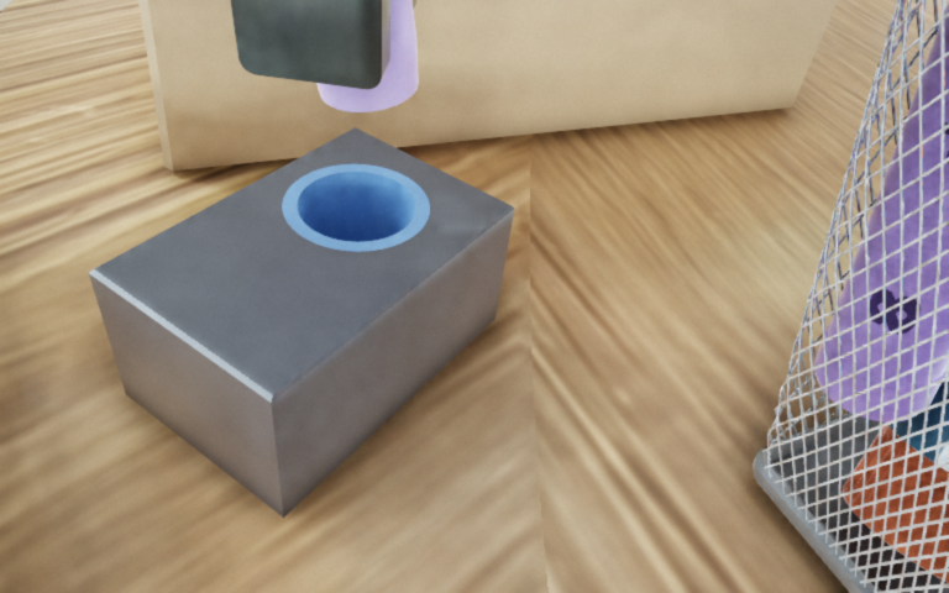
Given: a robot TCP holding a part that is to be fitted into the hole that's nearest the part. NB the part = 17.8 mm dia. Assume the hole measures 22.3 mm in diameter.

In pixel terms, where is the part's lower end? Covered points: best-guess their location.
(369, 89)
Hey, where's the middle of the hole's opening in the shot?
(357, 204)
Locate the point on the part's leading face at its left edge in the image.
(319, 93)
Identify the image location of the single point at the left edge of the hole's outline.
(297, 203)
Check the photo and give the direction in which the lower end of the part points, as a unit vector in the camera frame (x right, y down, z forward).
[0.05, 0.74, 0.67]
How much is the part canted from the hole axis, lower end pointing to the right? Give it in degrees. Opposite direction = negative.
9
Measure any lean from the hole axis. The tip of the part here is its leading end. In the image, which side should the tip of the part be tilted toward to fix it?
Left
